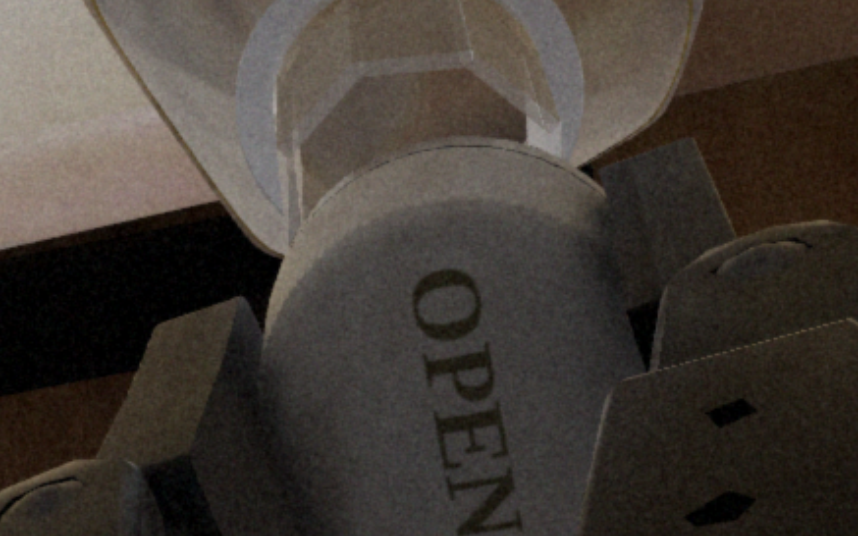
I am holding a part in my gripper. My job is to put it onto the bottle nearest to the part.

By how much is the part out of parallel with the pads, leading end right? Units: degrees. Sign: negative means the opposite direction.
0
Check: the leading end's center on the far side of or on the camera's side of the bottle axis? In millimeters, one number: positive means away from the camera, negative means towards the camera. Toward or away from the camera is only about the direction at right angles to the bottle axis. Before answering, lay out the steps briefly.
Leading end at [464, 327], bottle at [421, 190]
Gap along the axis ≈ 15.5 mm
Pushed straight on, it lands at [450, 244]
Its miss has a component of 57.7 px away from the camera
Scale that way ≈ 10.6 px/mm
Offset = 57.7 / 10.6 = 5.4 mm
Answer: 5.4
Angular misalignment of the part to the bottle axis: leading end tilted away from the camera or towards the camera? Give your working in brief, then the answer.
Leading end at [464, 327]
20 mm back along its center line: [465, 405]
If it were straight, that would be at [486, 456]
The difference has a component of 50.5 px towards the camera
At about 12.09 px/mm, that's 50.5 / 12.09 = 4.2 mm
Its rear end leans asin(4.2 / 20) = 12° that way, so its leading end points away from the camera
Answer: away
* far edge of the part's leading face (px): [491, 507]
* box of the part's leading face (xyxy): [272, 135, 659, 508]
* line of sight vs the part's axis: 16°
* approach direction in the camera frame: [-0.03, -0.49, 0.87]
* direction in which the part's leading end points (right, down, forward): [0.05, -0.30, 0.95]
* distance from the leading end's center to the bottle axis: 5.7 mm
